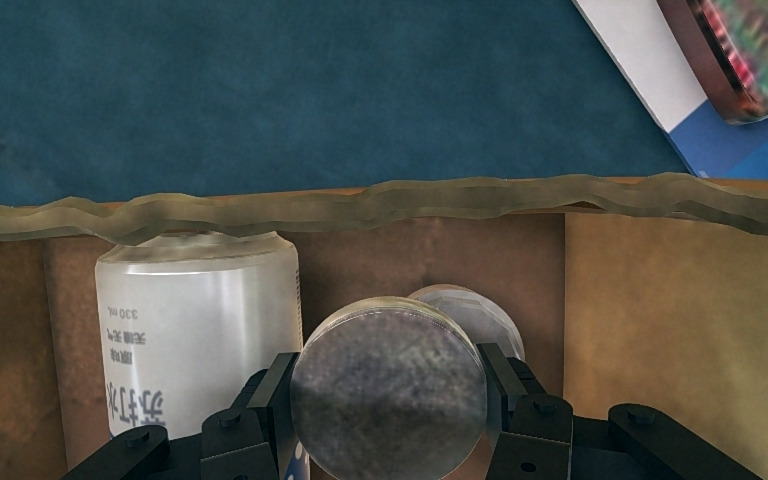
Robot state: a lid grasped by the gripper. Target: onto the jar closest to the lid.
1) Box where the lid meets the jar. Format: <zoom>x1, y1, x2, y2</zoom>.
<zoom>220, 70, 630, 480</zoom>
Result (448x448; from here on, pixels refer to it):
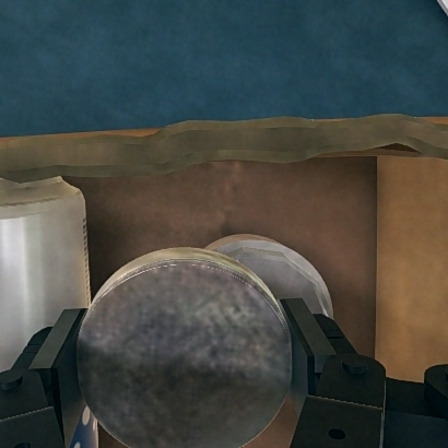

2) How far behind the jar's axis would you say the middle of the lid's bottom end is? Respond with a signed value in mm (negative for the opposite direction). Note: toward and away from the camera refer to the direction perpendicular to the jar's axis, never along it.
-7.0

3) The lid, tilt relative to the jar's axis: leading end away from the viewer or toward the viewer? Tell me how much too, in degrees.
3.9 degrees toward

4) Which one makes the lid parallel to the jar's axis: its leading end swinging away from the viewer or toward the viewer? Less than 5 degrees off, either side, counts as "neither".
neither

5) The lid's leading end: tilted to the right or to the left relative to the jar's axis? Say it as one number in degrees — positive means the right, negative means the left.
-0.4
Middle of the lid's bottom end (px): [184, 343]
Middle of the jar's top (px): [255, 328]
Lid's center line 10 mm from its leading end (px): [184, 361]
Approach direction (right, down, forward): [0.03, -0.09, 1.00]
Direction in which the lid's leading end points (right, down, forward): [0.01, -0.16, 0.99]
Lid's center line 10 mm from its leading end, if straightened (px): [183, 359]
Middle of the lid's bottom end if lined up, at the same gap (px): [264, 357]
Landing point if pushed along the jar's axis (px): [185, 317]
